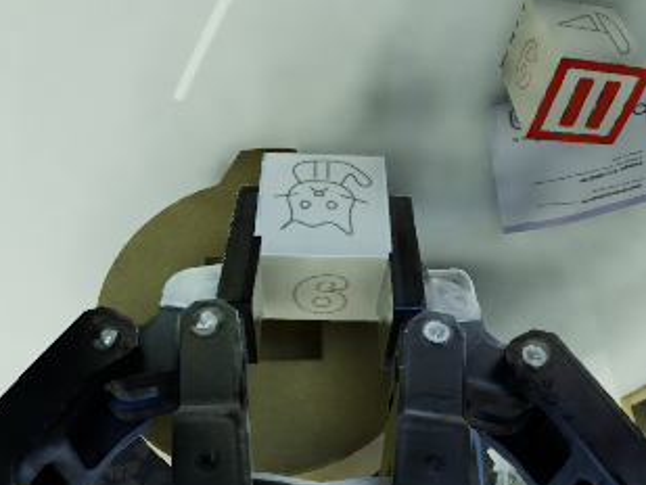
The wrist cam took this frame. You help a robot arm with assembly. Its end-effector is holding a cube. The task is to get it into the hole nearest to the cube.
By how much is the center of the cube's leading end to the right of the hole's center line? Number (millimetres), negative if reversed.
17.5

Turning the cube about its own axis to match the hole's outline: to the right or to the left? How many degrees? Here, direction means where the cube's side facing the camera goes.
2 degrees right

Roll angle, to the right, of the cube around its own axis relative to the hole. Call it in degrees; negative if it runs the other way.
-2

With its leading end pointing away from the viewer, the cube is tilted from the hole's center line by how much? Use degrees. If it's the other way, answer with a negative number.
1

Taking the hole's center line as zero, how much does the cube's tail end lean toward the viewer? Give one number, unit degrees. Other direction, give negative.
1

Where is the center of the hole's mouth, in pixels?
[260, 306]

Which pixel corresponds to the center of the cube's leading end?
[319, 271]

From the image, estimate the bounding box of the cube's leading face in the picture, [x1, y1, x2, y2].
[259, 223, 378, 322]

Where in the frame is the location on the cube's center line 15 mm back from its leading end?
[321, 238]

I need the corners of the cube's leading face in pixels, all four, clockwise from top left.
[267, 223], [373, 227], [378, 322], [259, 319]

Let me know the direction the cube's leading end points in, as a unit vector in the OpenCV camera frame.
[-0.10, 0.69, 0.72]

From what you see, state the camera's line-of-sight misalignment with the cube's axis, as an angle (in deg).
32

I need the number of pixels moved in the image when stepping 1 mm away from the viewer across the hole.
3.1

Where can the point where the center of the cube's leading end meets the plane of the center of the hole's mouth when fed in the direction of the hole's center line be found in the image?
[321, 291]
